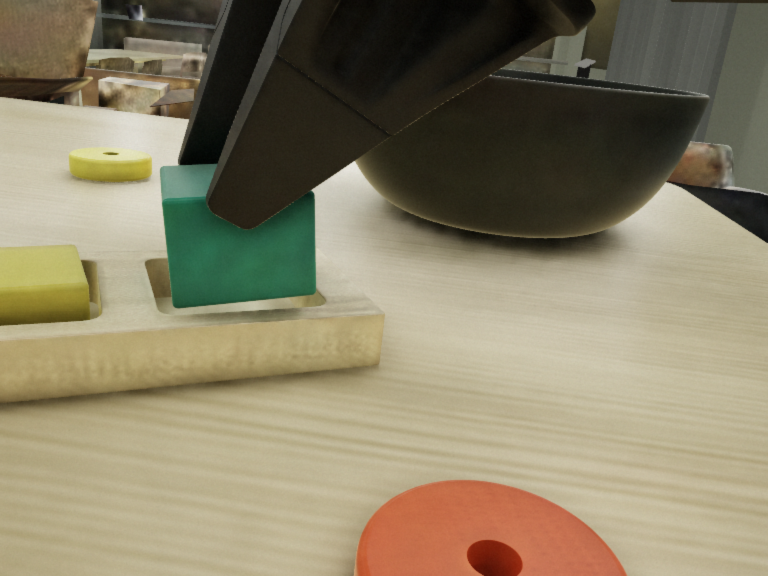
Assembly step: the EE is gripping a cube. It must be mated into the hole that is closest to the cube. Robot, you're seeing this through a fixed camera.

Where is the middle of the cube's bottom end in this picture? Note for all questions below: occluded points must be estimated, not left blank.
[238, 276]

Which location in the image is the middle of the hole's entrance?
[232, 280]

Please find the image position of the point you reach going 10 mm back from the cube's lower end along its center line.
[236, 237]

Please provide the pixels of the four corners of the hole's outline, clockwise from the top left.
[142, 258], [286, 254], [331, 305], [159, 315]

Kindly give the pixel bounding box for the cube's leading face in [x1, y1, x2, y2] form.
[168, 249, 317, 310]

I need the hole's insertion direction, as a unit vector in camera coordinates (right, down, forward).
[-0.10, 0.94, 0.34]

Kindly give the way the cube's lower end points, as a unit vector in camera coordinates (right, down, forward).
[-0.02, 0.92, 0.38]

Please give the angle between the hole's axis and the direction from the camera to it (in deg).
70 degrees

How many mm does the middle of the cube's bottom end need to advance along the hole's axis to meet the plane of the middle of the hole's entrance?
2.9 mm

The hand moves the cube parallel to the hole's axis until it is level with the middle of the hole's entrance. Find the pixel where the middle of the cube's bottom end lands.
[238, 287]

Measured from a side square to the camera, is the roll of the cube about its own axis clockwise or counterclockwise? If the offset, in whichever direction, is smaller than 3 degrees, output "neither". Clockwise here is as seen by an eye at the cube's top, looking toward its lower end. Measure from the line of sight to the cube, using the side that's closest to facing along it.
Counterclockwise

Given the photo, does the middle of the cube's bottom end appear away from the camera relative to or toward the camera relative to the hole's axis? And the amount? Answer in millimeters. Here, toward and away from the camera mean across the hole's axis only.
Toward, 5.0 mm

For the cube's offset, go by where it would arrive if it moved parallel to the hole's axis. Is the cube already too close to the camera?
Yes

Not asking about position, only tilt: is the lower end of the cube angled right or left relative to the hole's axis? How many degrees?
Right, 5 degrees

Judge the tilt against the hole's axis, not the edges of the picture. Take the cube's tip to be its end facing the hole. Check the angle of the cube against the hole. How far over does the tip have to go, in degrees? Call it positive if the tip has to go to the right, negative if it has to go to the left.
-5°

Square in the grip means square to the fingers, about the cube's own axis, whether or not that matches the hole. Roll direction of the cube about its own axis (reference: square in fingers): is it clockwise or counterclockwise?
Clockwise

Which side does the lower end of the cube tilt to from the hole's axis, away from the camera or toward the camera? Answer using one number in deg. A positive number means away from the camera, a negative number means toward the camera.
2

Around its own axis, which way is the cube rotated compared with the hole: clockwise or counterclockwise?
Clockwise

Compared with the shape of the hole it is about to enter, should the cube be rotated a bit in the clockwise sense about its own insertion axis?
No
